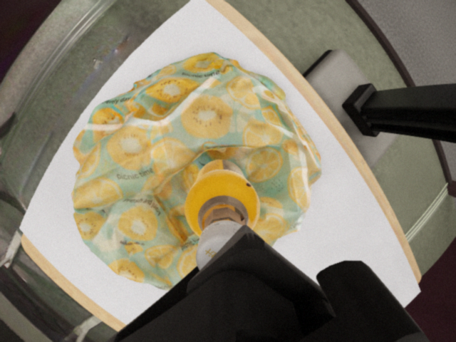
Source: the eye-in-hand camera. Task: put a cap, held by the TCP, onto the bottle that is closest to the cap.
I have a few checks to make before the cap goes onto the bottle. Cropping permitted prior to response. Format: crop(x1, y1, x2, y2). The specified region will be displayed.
crop(190, 180, 290, 280)
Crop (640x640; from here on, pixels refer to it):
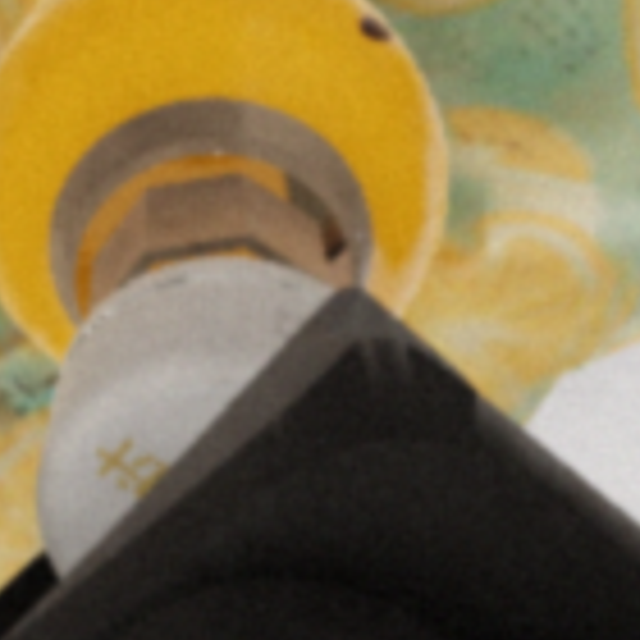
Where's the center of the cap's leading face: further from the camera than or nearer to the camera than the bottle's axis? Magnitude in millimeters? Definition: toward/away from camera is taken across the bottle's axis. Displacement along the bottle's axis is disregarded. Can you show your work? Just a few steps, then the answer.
Leading end at [228, 410], bottle at [218, 353]
Gap along the axis ≈ 10.5 mm
Pushed straight on, it lands at [223, 355]
Its miss has a component of 2.9 px further from the camera
Scale that way ≈ 8.91 px/mm
Offset = 2.9 / 8.91 = 0.3 mm
Final answer: further, 0.3 mm
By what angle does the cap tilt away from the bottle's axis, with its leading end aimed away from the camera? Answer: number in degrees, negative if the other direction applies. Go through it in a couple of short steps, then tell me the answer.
If it were straight, the cap would be seen about 31° from end-on
It's seen about 29° from end-on
Its tail end leans 31 - 29 = 2° nearer to the camera, so its leading end points further from the camera
Final answer: 2
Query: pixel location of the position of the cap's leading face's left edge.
[58, 415]
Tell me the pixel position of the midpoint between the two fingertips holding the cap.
[258, 457]
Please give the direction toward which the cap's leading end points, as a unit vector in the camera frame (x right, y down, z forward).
[0.02, -0.18, 0.98]
